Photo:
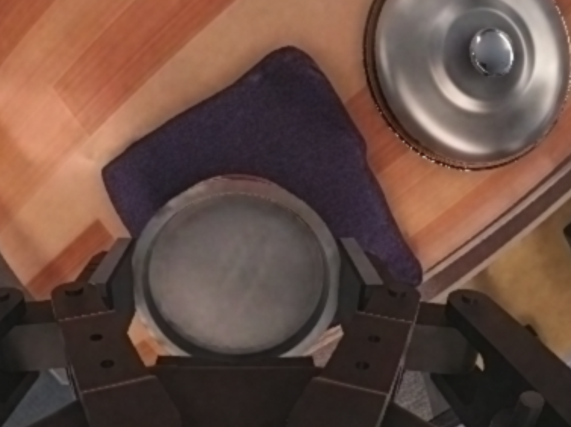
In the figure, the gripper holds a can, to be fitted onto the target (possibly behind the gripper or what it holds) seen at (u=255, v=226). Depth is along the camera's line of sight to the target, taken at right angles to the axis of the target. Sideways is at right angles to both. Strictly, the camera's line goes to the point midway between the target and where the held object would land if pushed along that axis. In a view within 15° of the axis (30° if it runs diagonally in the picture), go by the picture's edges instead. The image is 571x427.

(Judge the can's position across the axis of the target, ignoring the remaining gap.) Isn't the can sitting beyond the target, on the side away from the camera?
Yes
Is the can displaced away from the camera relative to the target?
Yes
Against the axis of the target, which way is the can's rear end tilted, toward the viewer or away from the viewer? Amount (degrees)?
7.3° toward
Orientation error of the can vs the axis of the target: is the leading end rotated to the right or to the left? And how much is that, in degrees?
8.4° left
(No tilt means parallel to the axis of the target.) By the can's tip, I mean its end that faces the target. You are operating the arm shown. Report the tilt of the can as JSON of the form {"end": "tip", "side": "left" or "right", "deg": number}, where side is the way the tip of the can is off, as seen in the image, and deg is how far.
{"end": "tip", "side": "left", "deg": 8.4}
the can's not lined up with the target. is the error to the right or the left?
to the left
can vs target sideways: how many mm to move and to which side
1 mm, right
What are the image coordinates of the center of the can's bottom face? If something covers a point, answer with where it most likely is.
[236, 254]
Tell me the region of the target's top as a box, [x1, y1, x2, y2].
[88, 35, 428, 373]
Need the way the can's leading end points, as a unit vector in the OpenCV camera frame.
[0.03, -0.14, 0.99]
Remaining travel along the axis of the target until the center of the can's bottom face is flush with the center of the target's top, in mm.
10 mm
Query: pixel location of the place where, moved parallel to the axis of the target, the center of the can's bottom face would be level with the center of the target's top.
[241, 245]
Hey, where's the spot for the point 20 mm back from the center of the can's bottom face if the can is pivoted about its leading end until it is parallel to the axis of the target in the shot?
[224, 275]
